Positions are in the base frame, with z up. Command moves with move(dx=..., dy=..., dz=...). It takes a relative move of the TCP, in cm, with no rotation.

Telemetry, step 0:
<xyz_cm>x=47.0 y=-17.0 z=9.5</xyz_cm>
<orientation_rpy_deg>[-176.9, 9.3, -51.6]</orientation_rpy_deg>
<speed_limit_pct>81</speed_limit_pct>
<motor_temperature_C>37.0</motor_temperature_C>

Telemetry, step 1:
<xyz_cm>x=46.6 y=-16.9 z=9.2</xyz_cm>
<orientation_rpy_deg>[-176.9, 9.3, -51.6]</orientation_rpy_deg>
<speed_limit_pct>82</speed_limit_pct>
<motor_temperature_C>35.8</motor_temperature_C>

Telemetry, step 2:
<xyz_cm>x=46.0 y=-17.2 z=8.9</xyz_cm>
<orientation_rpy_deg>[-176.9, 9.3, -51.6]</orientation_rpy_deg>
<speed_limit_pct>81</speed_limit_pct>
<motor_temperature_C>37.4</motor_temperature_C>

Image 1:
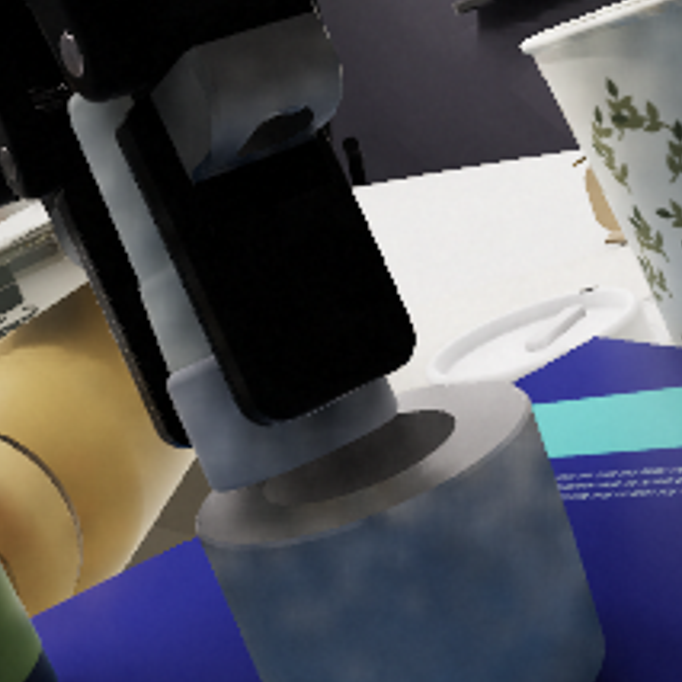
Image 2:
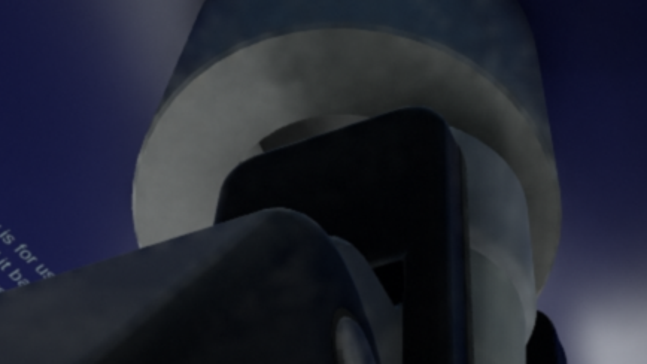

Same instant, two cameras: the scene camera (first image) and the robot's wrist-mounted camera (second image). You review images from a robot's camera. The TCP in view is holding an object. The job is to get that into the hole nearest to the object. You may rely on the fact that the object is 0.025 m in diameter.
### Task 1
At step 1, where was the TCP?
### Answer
x=46.6 y=-16.9 z=9.2
